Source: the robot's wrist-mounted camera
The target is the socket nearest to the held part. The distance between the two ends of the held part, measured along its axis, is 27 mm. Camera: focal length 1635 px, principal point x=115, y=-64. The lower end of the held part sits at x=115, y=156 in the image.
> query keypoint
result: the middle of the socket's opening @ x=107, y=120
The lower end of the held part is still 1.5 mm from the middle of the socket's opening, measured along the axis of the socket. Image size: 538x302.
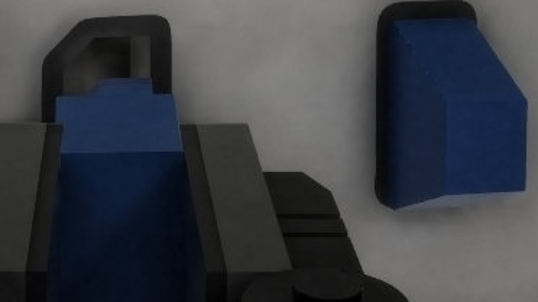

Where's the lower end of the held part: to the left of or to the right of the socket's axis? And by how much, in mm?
right, 1 mm
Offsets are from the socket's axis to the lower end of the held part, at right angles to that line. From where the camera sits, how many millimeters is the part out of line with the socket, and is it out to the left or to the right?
1 mm, to the right
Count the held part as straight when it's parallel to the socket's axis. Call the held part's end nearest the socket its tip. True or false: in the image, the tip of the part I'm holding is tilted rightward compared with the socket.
True
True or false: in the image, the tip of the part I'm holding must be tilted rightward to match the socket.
False
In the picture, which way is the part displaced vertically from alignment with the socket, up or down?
Down
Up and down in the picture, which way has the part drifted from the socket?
Down
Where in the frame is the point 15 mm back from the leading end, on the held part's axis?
x=117, y=208
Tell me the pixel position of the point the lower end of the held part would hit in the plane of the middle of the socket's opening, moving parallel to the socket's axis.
x=113, y=152
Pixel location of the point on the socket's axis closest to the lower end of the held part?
x=109, y=123
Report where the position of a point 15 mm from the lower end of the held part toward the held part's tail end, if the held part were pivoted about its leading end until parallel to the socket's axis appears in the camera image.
x=143, y=194
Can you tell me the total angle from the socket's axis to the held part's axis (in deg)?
11°
